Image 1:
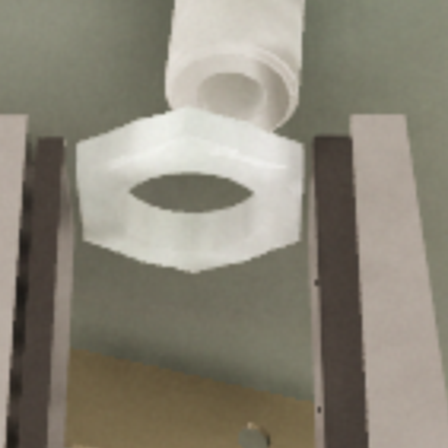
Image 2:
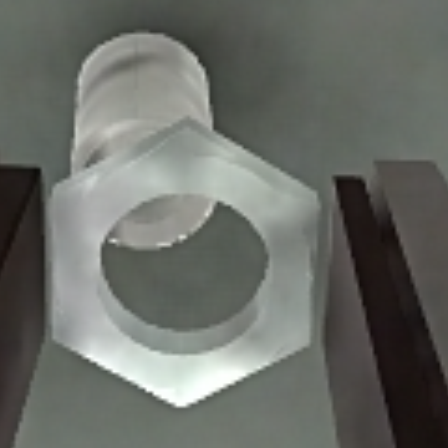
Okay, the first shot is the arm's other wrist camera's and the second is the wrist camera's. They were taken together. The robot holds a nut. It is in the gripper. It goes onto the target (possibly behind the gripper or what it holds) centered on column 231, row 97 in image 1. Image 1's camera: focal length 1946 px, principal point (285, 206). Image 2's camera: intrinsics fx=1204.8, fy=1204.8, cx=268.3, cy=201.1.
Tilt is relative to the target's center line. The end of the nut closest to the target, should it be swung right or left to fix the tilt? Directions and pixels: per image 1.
It should be swung right.

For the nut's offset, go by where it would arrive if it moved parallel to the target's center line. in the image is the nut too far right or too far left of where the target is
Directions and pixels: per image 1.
too far left

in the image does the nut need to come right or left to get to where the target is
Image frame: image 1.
right

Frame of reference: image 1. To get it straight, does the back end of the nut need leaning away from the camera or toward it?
Toward the camera

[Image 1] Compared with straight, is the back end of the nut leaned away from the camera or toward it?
Away from the camera

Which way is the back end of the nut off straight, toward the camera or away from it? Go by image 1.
Away from the camera, by 9°.
